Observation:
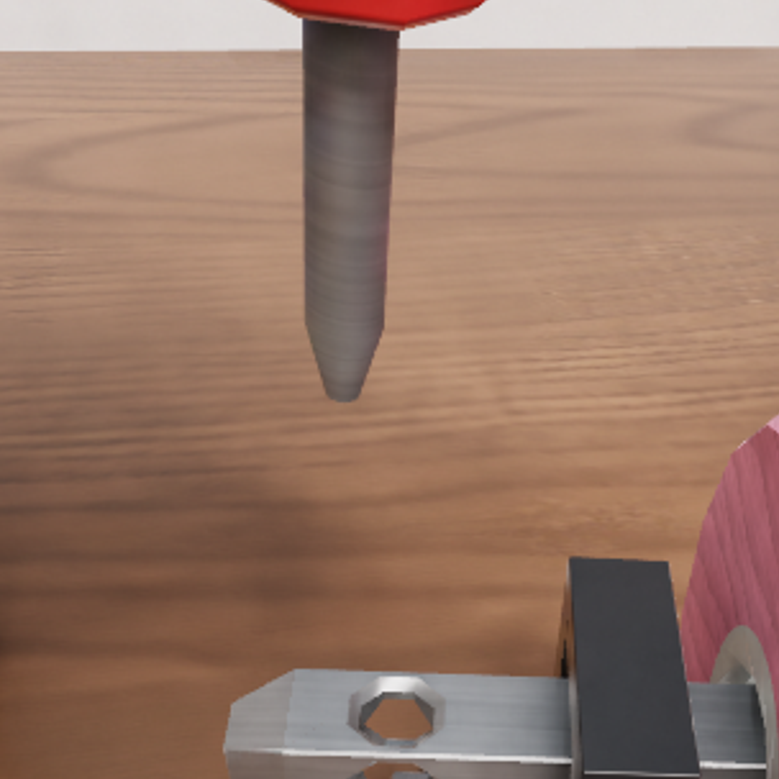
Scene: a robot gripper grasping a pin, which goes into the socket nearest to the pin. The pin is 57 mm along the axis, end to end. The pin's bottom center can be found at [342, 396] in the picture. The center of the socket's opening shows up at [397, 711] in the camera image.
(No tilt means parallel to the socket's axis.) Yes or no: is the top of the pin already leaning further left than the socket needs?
no
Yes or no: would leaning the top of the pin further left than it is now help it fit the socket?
yes
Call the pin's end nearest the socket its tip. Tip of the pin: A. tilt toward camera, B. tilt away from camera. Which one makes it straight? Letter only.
A
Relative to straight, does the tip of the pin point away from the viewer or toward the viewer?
away
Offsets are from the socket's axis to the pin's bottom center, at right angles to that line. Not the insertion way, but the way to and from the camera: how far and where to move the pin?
2.6 mm closer to the camera
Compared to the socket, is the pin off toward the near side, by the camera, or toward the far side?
Toward the far side, 2.6 mm.
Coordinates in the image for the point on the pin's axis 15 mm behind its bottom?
[347, 194]
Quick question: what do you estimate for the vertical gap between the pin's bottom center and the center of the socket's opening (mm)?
31.6
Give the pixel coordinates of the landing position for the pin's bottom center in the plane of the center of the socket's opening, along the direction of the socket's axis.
[358, 692]
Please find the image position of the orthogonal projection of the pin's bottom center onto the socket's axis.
[391, 415]
